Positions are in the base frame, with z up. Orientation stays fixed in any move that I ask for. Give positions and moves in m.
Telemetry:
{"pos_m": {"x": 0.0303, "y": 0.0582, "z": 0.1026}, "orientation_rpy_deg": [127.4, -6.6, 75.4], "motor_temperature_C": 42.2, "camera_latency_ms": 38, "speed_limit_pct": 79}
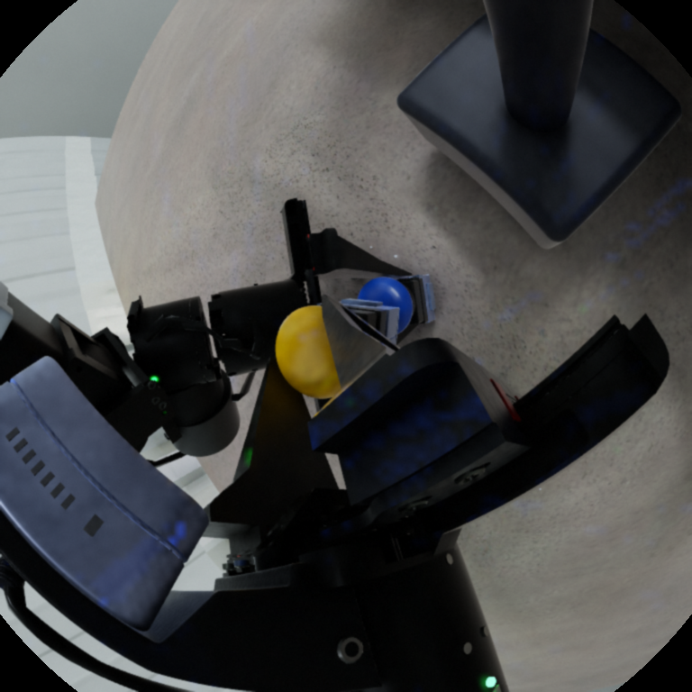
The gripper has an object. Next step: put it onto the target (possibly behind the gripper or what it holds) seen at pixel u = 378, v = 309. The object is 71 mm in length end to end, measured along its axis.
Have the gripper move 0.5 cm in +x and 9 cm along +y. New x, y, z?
{"x": 0.0353, "y": 0.1482, "z": 0.1026}

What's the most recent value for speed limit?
79%
